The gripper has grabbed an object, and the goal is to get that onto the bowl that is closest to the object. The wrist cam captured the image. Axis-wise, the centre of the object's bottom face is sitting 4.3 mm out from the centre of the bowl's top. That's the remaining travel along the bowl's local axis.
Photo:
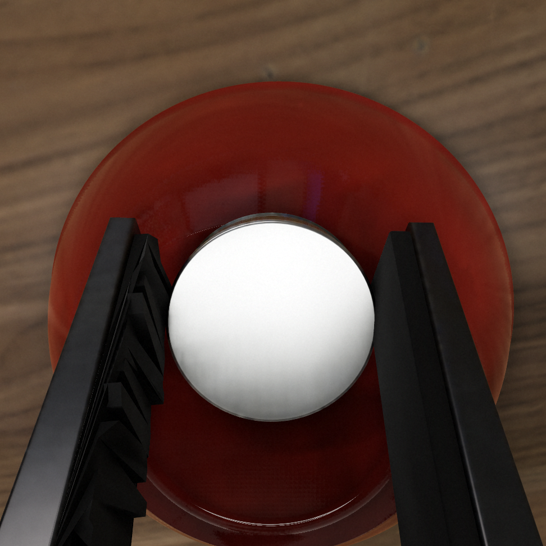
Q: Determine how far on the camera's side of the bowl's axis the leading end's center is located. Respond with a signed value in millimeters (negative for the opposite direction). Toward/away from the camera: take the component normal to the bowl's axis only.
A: +26.4
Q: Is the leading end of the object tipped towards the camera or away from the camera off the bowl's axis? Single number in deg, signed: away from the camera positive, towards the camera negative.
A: +2
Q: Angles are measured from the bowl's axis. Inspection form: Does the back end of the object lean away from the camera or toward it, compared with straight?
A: The back end leans 2° toward the camera.
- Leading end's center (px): (271,307)
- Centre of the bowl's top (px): (264,411)
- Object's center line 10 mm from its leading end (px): (271,322)
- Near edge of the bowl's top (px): (284,286)
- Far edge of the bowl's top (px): (246,518)
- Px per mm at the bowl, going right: 4.4
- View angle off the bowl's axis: 31°
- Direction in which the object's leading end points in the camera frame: [-0.01, -0.23, 0.97]
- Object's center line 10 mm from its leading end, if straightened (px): (268,323)
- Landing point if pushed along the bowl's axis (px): (272,301)
